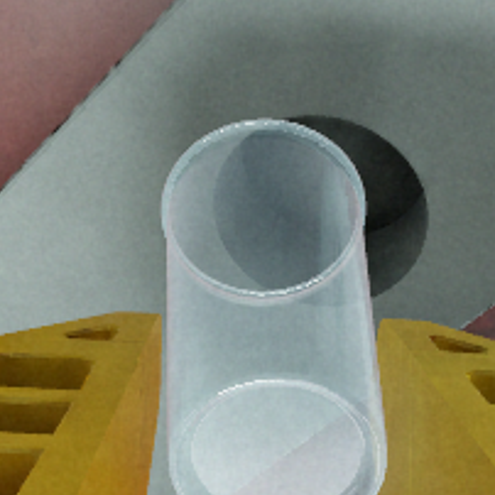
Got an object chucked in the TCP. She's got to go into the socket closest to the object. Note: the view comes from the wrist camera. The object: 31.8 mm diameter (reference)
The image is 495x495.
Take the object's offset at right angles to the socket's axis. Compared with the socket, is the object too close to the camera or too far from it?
Too close
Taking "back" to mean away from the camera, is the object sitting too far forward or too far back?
too far forward
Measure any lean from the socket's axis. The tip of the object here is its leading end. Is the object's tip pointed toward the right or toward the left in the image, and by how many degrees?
Toward the left, 12°
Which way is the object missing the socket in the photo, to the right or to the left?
It's missing it to the left.
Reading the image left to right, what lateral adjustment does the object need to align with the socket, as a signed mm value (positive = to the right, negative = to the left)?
+8.6 mm
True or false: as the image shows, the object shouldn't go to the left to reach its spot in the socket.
True
